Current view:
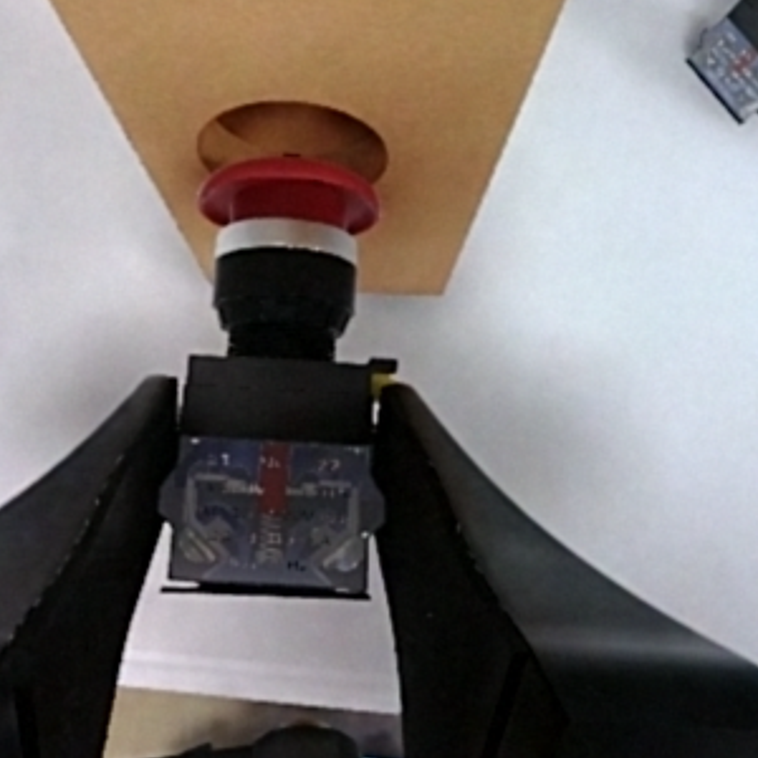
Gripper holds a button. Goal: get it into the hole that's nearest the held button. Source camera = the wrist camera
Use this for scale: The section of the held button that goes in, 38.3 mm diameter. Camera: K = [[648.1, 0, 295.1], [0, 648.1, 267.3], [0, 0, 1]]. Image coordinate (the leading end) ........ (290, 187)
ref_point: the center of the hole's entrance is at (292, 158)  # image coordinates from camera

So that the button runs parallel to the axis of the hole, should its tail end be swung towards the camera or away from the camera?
Towards

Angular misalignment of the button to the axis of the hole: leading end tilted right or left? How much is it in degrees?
1° left

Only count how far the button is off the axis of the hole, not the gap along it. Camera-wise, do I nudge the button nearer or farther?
nearer

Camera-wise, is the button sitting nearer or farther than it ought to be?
farther

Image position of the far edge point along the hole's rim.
(288, 202)

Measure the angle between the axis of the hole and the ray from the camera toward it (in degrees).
59

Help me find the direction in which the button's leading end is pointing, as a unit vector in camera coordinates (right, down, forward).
[0.05, -0.96, 0.28]

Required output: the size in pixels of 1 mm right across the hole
4.9

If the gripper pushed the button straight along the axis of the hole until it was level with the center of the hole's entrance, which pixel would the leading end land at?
(291, 171)

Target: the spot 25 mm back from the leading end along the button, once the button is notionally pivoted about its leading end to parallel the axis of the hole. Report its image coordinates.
(281, 299)
